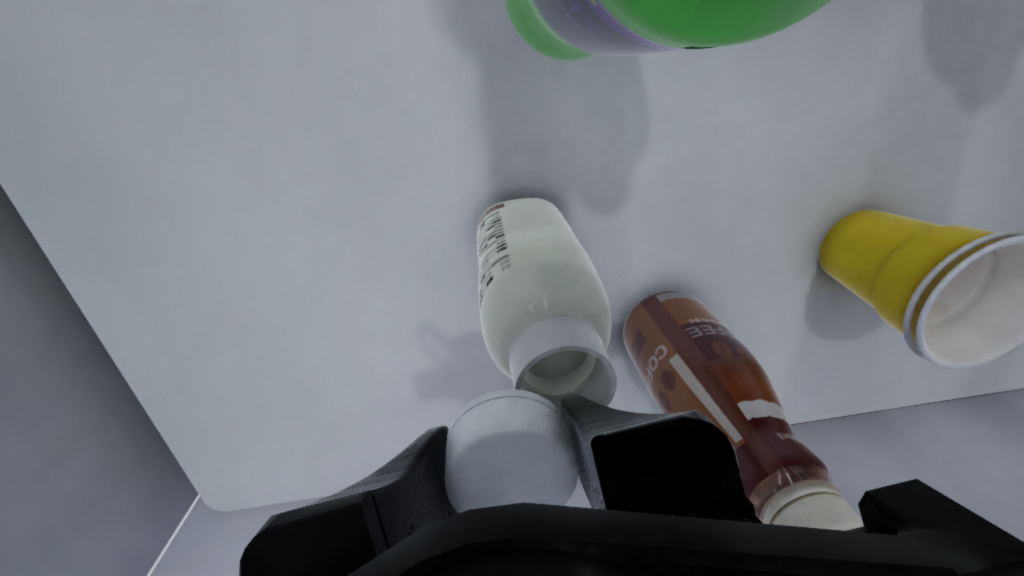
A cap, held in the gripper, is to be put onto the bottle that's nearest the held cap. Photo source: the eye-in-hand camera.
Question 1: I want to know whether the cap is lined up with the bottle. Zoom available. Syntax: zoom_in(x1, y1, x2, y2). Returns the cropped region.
zoom_in(330, 236, 670, 576)
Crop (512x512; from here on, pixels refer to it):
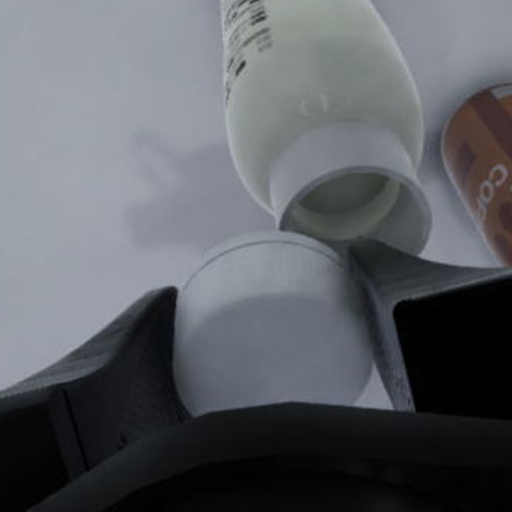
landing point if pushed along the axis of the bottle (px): (265, 285)
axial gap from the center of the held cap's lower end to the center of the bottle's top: 7.0 mm
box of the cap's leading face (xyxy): [176, 231, 359, 379]
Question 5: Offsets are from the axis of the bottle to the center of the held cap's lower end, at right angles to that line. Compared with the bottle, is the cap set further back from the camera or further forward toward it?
Further back
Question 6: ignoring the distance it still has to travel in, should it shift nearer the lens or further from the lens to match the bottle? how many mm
nearer the lens, 10.4 mm
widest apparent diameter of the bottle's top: 157 px
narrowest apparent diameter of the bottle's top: 121 px
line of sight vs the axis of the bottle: 41°
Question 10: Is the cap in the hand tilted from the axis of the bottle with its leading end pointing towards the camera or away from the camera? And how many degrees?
6° away
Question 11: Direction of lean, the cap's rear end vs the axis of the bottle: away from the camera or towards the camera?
towards
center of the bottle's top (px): (355, 230)
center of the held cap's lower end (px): (268, 309)
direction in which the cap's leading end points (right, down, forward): [-0.07, -0.35, 0.93]
